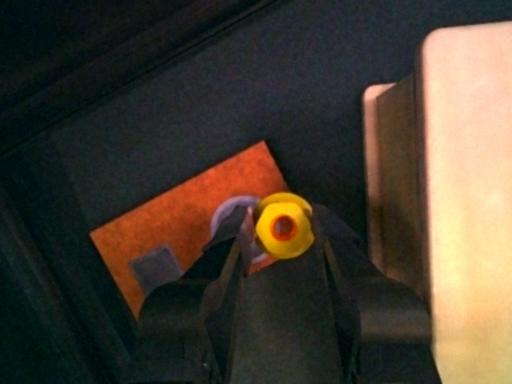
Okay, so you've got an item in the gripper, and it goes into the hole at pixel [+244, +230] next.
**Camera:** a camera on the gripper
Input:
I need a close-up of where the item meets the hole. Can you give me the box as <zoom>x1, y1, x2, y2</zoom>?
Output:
<zoom>160, 80, 430, 350</zoom>
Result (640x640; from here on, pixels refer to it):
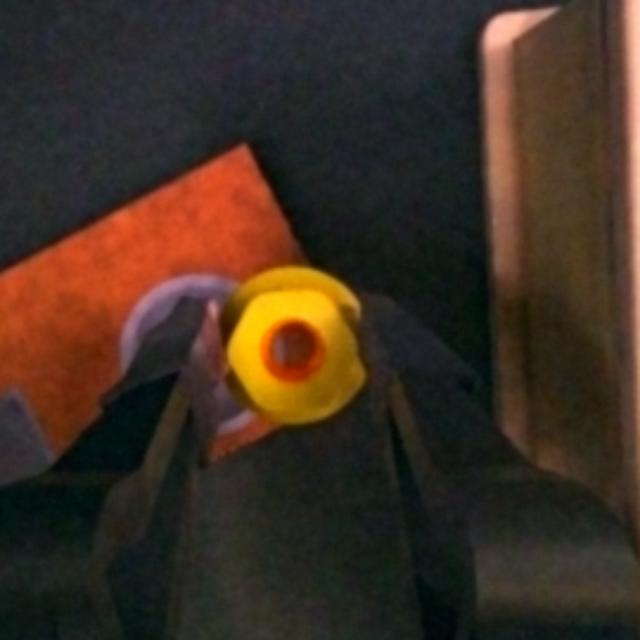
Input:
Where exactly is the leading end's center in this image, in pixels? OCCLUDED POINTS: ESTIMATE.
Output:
(292, 344)
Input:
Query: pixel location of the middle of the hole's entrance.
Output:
(201, 356)
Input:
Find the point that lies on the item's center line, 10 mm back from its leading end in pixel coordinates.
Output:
(291, 348)
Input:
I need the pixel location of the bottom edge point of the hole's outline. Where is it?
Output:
(201, 425)
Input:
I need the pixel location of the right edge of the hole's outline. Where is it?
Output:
(271, 357)
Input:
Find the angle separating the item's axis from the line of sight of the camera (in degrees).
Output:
6 degrees
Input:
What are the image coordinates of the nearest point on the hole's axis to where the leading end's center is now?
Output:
(183, 389)
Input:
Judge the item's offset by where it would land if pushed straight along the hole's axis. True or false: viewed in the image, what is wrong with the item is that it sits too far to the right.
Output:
True
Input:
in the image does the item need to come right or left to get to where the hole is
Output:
left
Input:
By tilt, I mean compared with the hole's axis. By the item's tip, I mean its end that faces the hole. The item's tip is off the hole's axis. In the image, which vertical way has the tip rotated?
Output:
Down
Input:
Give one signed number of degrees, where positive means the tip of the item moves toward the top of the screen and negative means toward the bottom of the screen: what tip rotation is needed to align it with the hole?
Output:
5
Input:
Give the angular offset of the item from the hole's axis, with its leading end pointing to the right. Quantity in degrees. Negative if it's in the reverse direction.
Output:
1
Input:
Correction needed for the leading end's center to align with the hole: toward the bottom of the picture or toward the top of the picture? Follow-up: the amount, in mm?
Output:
Down, 10.8 mm
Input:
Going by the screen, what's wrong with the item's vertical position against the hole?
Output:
It's high
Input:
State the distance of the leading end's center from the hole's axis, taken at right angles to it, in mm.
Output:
26.8 mm
